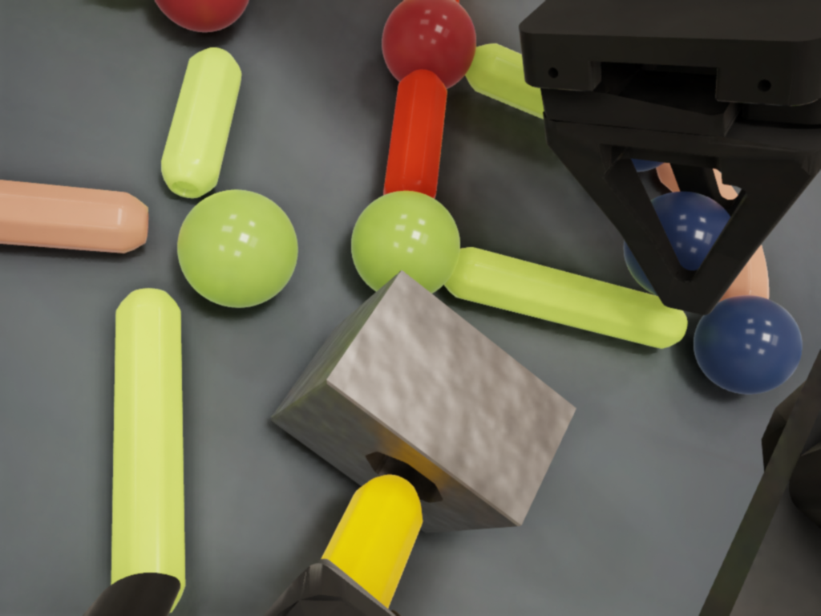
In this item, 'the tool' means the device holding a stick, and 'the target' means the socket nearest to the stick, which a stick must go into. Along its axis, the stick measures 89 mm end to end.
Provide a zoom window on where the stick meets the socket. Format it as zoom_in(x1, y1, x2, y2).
zoom_in(310, 386, 540, 616)
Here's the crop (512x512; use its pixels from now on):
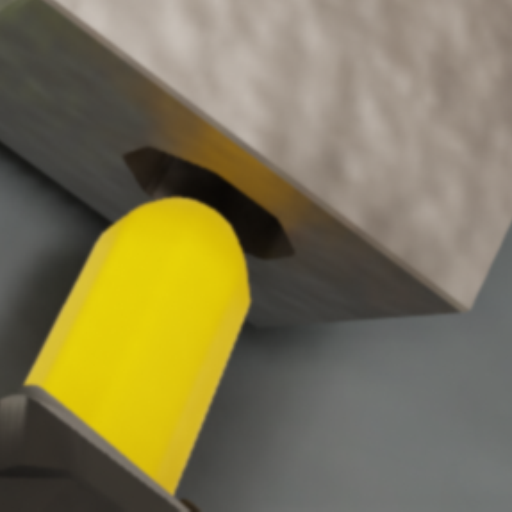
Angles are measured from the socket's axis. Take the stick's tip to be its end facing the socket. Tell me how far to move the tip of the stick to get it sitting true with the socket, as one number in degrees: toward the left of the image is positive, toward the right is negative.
-4.5°
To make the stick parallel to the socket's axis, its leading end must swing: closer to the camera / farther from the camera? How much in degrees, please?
Closer, 20.5 degrees
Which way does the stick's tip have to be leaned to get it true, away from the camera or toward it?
Toward
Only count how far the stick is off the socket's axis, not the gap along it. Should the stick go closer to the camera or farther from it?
Closer
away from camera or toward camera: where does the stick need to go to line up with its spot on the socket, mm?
toward camera, 1.9 mm
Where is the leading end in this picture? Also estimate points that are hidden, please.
(193, 229)
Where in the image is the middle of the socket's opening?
(207, 204)
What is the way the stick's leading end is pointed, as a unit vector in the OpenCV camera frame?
[0.33, -0.57, 0.76]
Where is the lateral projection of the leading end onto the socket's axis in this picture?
(195, 225)
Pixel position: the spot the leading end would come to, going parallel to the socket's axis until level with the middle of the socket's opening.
(204, 208)
